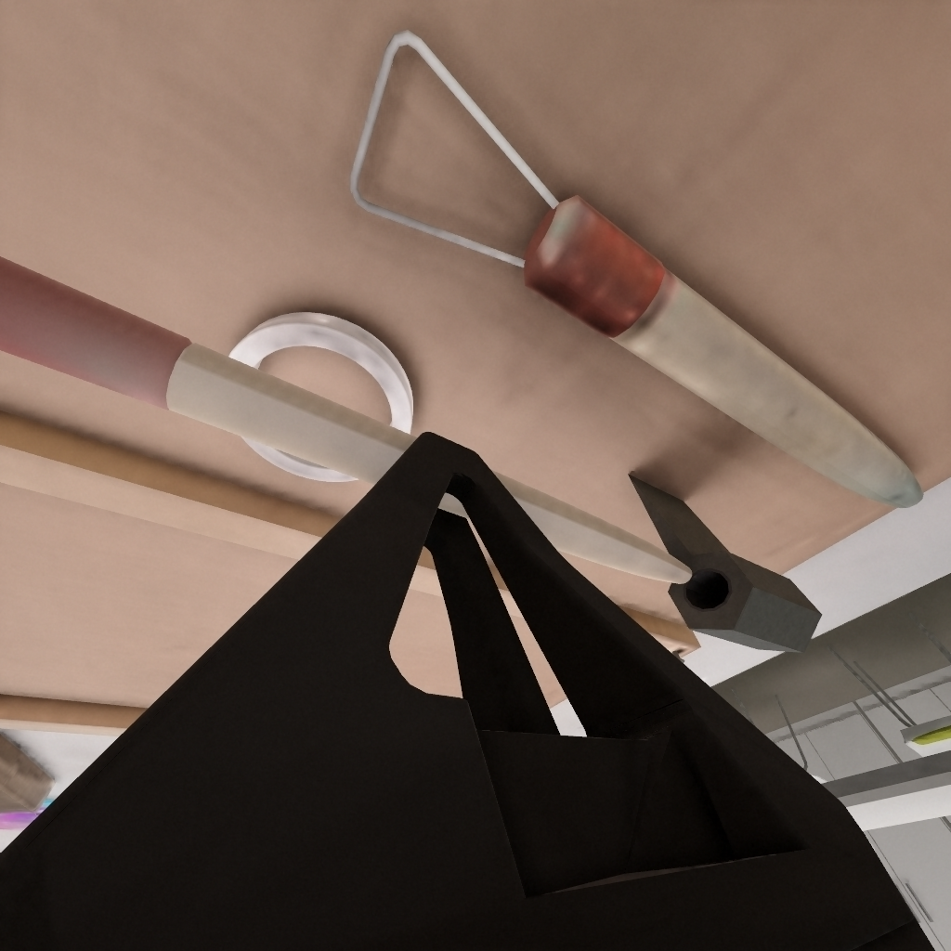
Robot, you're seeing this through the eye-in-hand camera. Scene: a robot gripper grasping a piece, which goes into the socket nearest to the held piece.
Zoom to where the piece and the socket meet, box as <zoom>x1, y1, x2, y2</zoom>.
<zoom>560, 490, 760, 690</zoom>
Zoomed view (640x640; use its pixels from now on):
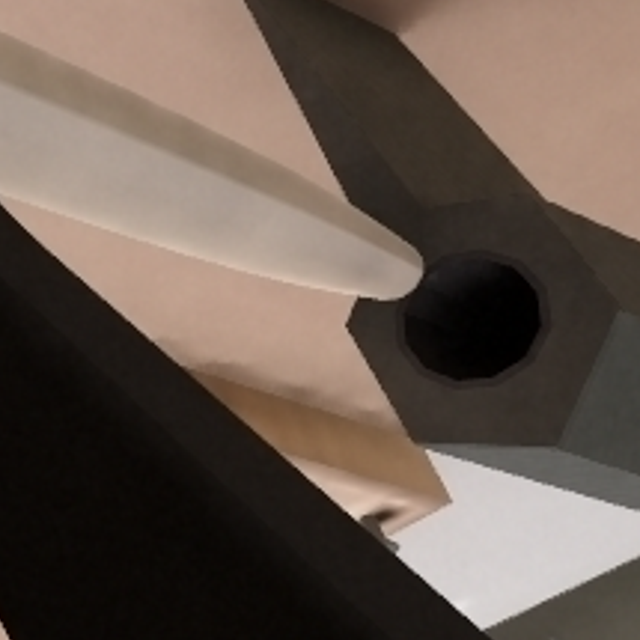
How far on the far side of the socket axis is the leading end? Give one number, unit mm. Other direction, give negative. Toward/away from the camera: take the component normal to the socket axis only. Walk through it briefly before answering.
Leading end at (397, 273), socket at (468, 318)
Gap along the axis ≈ 2.9 mm
Pushed straight in, it lands at (414, 279)
Its miss has a component of 64.1 px away from the camera
Scale that way ≈ 9.18 px/mm
Offset = 64.1 / 9.18 = 7.0 mm
Final answer: 7.0
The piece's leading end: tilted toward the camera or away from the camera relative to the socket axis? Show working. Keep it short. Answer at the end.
If it were straight, the piece would be seen about 36° from end-on
It's seen about 33° from end-on
Its rear end leans 36 - 33 = 3° toward the camera, so its leading end points away from the camera
Final answer: away
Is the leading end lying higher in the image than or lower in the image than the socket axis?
higher
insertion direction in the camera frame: [0.86, 0.34, 0.38]
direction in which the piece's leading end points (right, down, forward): [0.83, 0.35, 0.43]
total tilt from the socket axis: 3 degrees
